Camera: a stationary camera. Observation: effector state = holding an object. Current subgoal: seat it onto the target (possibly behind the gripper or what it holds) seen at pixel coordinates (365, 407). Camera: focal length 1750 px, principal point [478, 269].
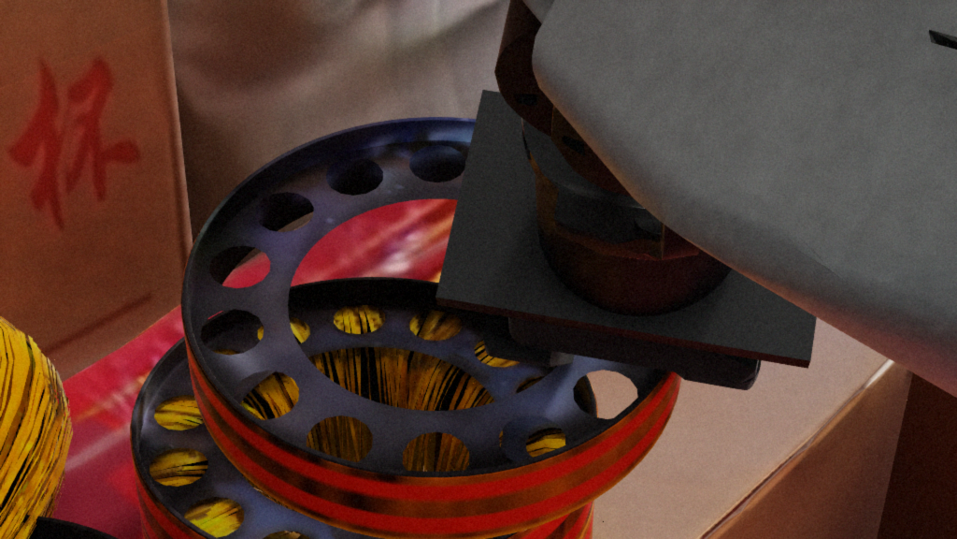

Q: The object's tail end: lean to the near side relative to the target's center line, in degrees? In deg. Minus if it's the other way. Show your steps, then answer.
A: Lower end at [437, 344]
30 mm back along its center line: [436, 281]
If it were straight, that would be at [436, 271]
The difference has a component of 9.1 px to the near side
At about 1.73 px/mm, that's 9.1 / 1.73 = 5.3 mm
Its tail end leans asin(5.3 / 30) = 10° that way, so its lower end points to the far side
Answer: 10

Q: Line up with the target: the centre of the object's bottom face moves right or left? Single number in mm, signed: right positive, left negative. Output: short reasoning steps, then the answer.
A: Lower end at [437, 344], target at [365, 407]
Gap along the axis ≈ 36.5 mm
Pushed straight on, it lands at [437, 428]
Its miss has a component of 71.9 px right
Scale that way ≈ 2.83 px/mm
Offset = 71.9 / 2.83 = 25.4 mm
Answer: -25.4

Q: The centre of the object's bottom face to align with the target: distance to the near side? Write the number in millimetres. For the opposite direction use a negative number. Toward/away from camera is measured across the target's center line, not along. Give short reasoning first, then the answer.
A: Lower end at [437, 344], target at [365, 407]
Gap along the axis ≈ 36.5 mm
Pushed straight on, it lands at [437, 428]
Its miss has a component of 22.7 px to the near side
Scale that way ≈ 1.79 px/mm
Offset = 22.7 / 1.79 = 12.7 mm
Answer: -12.7

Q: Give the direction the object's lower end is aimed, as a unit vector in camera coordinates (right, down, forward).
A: [-0.01, 0.72, 0.70]
